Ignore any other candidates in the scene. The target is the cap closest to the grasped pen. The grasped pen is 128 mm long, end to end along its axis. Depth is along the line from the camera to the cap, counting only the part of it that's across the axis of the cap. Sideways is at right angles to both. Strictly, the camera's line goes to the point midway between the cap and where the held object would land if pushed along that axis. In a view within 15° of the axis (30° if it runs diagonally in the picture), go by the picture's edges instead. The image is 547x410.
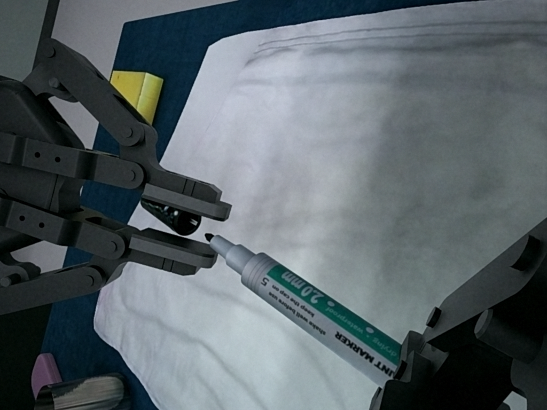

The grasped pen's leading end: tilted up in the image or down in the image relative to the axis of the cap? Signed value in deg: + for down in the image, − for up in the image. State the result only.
-5
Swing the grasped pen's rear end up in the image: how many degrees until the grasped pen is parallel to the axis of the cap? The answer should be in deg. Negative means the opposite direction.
+5
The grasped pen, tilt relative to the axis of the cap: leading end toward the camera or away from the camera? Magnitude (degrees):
toward, 16°
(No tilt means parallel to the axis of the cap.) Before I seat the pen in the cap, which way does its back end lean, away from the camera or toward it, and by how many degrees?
Away from the camera, by 16 degrees.
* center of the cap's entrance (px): [187, 220]
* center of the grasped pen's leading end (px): [205, 234]
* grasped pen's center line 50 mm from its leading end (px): [286, 291]
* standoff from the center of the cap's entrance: 18 mm
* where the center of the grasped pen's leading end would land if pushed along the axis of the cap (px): [186, 223]
